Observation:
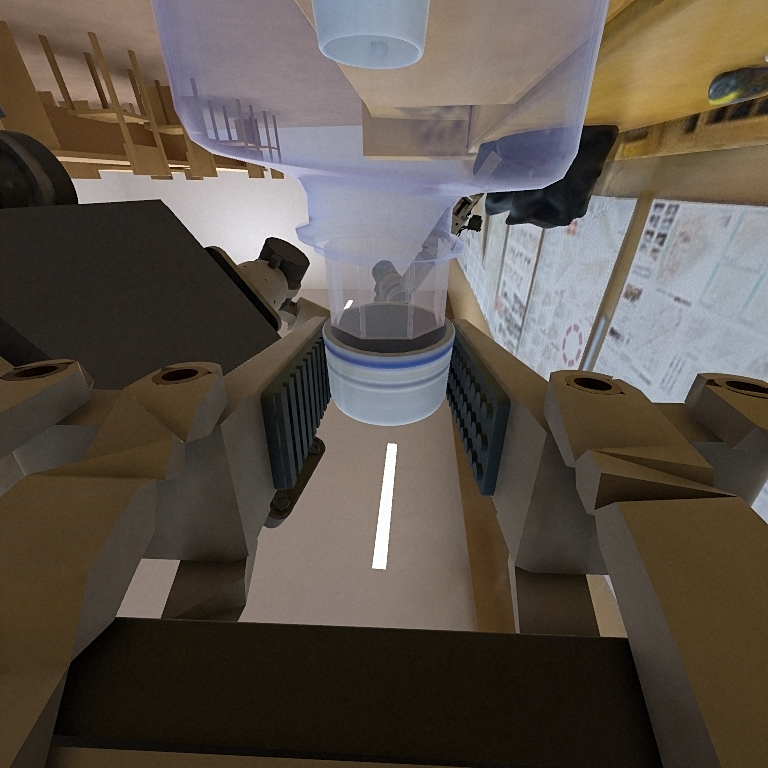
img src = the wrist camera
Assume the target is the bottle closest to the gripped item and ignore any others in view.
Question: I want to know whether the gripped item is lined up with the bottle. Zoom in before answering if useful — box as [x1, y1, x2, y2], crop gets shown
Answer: [280, 250, 470, 440]
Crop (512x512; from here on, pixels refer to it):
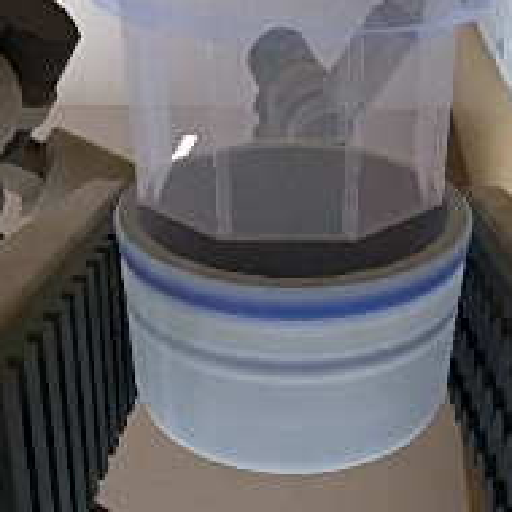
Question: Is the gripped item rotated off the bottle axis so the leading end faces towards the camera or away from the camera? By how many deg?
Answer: 2.4° towards
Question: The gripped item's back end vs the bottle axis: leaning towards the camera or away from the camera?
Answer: Away
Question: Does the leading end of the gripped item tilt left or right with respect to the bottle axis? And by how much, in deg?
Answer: 0.8° right
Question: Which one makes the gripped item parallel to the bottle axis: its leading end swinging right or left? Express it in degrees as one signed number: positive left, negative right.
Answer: 0.8
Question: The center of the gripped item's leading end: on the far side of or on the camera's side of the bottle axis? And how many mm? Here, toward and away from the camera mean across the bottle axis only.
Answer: 1.6 mm to the far side
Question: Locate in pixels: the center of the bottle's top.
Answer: (292,182)
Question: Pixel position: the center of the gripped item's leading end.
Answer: (293,202)
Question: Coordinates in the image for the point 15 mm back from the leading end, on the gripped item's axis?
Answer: (291,334)
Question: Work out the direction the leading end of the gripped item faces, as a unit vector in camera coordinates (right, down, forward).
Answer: [0.00, -0.83, -0.56]
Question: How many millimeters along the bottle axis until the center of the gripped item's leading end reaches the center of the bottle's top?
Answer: 2.6 mm
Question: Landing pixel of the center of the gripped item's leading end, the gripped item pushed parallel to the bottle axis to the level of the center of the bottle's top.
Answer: (292,176)
